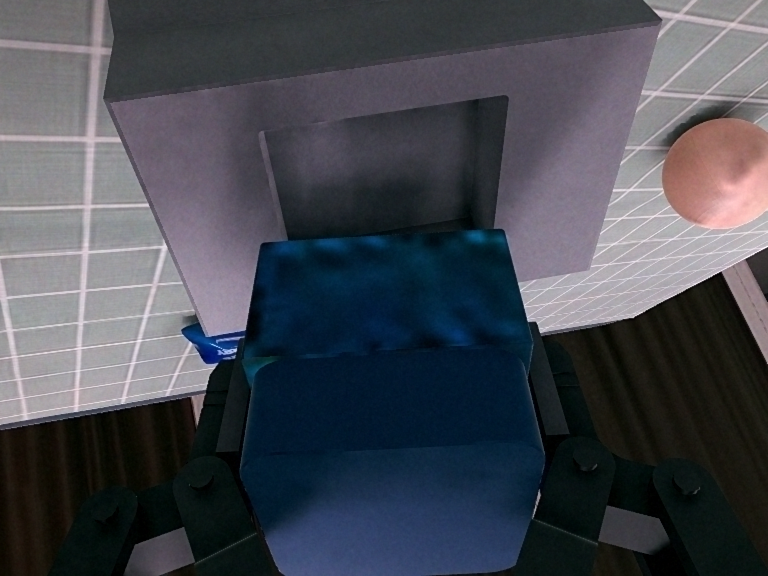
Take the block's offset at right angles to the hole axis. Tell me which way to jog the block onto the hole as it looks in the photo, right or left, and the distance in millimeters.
Right, 9 millimeters
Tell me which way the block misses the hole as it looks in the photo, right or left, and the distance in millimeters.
Left, 9 millimeters
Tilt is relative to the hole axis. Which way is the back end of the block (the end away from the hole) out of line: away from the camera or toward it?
Toward it
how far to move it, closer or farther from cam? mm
closer, 21 mm
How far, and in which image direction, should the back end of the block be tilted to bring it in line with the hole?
8° to the right
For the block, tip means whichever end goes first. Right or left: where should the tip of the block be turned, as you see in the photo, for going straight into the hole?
left
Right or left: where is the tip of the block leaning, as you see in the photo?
right
